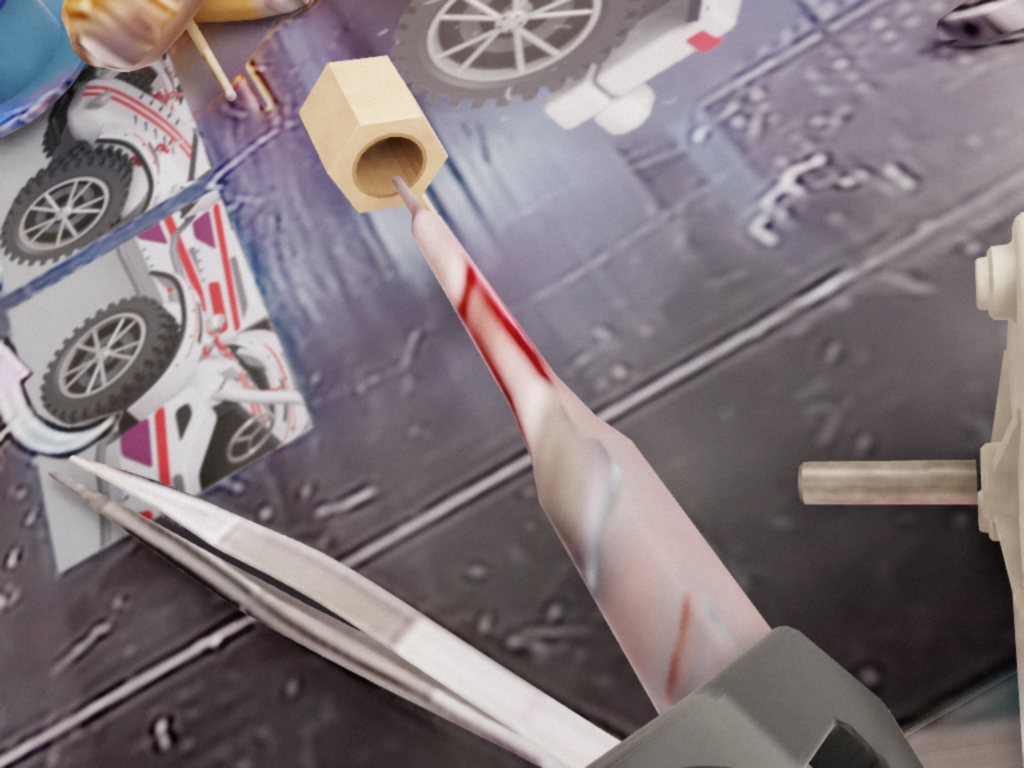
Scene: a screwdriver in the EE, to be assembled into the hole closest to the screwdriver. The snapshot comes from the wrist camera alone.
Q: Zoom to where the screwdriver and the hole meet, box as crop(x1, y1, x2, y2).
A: crop(270, 80, 500, 310)
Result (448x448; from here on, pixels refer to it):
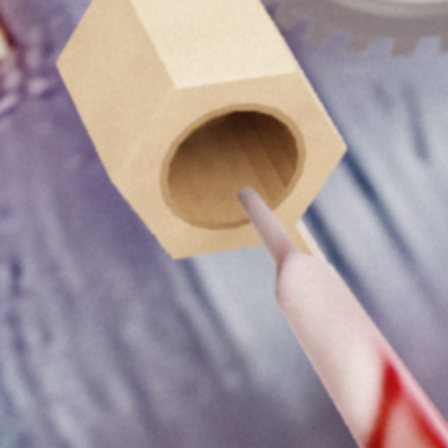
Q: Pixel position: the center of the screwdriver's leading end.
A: (244,192)
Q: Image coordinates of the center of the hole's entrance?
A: (233,167)
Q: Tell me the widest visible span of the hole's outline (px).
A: 137
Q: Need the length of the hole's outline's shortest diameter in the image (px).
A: 105
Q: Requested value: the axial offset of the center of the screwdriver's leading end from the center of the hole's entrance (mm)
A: 3.0
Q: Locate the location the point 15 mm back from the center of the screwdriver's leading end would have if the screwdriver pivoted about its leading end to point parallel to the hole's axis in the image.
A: (311,317)
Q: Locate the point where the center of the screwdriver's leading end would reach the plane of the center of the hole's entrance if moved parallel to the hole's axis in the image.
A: (232,168)
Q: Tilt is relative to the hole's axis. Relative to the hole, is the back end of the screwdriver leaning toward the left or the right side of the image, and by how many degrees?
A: Toward the right side, 4 degrees
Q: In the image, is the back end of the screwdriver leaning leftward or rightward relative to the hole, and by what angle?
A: Rightward, 4°
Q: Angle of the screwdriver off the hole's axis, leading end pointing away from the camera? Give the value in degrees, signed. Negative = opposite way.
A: -3
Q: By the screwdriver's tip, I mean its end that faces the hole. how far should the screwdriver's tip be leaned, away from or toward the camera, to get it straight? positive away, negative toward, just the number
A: +3°
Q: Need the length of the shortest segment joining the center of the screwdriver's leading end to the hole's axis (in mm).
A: 0.1
